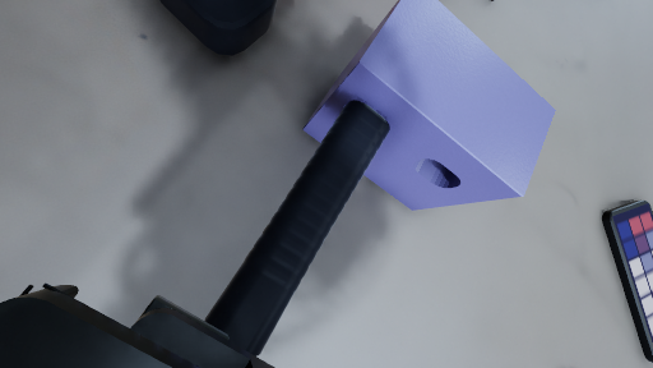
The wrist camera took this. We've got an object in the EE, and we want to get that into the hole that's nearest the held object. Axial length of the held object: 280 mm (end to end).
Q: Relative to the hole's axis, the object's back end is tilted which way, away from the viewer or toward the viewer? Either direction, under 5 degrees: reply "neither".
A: neither
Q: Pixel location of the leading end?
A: (367, 117)
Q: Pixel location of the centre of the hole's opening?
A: (366, 119)
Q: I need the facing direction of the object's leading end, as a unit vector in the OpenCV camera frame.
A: [0.50, -0.80, 0.33]
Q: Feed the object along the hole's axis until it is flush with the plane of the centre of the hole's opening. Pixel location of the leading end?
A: (368, 116)
